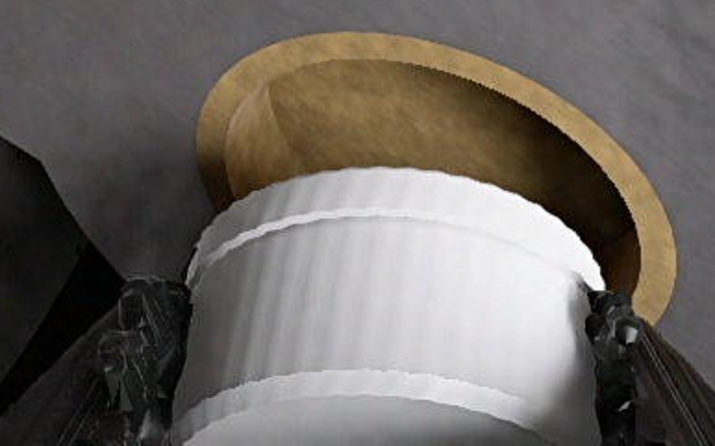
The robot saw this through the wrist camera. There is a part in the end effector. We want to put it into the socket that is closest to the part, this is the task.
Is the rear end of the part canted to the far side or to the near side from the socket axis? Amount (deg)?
Far side, 1°
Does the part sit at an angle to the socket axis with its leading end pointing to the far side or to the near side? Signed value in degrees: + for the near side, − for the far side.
1
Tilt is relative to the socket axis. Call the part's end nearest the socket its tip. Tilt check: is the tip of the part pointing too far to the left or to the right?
left
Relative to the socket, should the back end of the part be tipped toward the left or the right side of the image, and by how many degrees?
Toward the left side, 15 degrees
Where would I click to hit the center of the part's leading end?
(395, 286)
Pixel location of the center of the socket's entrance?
(423, 218)
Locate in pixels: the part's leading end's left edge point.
(191, 254)
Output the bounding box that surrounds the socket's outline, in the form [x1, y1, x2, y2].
[224, 59, 640, 355]
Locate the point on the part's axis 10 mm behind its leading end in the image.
(388, 416)
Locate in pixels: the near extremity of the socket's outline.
(474, 81)
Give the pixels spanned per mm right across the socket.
12.8
